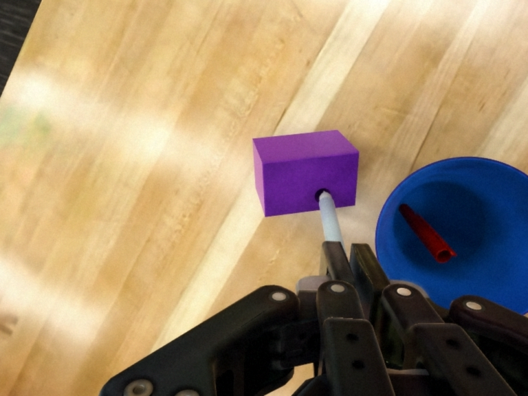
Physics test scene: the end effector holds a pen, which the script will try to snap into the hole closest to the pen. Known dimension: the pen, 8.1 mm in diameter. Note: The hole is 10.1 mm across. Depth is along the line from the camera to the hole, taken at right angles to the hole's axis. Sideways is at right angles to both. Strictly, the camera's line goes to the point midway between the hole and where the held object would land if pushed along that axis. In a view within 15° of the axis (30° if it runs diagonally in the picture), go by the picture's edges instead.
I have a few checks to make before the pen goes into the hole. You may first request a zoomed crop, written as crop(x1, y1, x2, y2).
crop(290, 140, 390, 240)
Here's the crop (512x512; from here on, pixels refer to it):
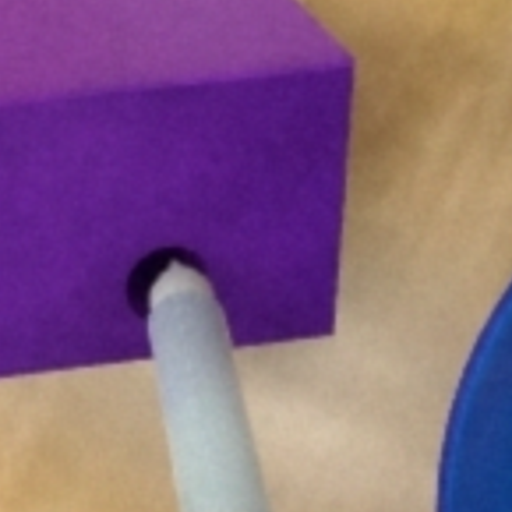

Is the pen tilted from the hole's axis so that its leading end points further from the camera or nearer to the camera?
further

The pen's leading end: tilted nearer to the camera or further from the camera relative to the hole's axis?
further

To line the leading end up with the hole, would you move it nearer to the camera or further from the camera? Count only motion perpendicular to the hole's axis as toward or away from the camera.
further

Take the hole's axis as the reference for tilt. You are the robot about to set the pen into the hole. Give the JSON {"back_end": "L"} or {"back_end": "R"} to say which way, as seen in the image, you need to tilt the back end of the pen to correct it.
{"back_end": "R"}

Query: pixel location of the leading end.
(173, 262)

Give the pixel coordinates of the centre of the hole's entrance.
(167, 285)

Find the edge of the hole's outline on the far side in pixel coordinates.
(186, 315)

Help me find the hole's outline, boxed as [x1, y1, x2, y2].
[125, 246, 209, 322]

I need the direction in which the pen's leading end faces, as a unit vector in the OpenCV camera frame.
[0.03, -0.48, 0.88]

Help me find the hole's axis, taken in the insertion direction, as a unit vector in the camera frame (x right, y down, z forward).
[-0.17, -0.48, 0.86]

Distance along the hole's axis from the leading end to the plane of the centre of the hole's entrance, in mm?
6.9 mm

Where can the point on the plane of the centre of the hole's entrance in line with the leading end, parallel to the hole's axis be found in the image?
(156, 234)

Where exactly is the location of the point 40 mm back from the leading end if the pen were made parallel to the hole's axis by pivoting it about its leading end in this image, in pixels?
(298, 456)
